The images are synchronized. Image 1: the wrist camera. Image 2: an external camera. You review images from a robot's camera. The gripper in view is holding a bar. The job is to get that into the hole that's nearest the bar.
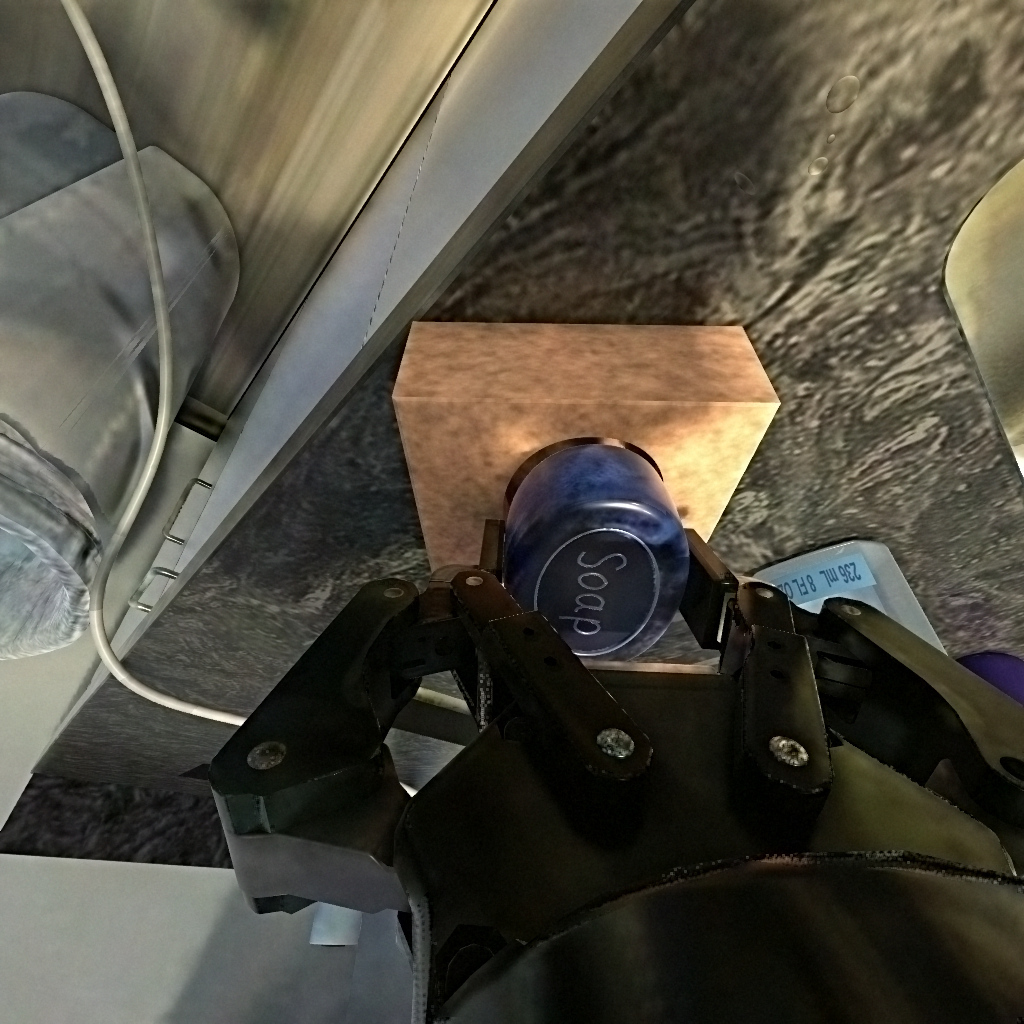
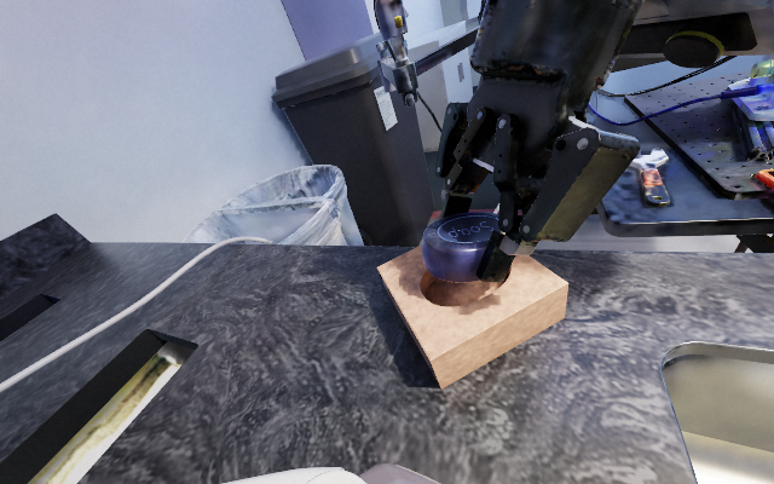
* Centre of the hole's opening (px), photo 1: (580, 515)
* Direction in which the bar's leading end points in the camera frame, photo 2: [0.06, 0.84, 0.55]
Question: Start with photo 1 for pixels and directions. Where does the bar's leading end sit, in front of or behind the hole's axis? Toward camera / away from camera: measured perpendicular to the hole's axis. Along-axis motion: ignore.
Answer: In front
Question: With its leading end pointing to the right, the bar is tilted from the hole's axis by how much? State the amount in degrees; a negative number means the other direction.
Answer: -3
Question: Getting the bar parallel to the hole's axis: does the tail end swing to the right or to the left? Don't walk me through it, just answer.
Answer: Left
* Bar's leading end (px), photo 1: (584, 536)
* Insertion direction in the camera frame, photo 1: [0.02, -0.78, 0.63]
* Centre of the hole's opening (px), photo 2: (464, 274)
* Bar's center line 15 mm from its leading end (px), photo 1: (589, 566)
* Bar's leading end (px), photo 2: (467, 259)
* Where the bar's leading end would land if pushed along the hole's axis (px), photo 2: (469, 271)
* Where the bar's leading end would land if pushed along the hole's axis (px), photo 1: (581, 505)
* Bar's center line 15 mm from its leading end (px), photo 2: (469, 243)
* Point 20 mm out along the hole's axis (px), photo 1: (584, 560)
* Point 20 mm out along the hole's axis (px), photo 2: (460, 256)
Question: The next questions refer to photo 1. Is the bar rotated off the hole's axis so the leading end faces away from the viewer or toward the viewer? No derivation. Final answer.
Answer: Away
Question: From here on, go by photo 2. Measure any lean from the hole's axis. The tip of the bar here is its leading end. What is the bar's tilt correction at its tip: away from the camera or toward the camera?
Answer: The tip needs 6° away from the camera.
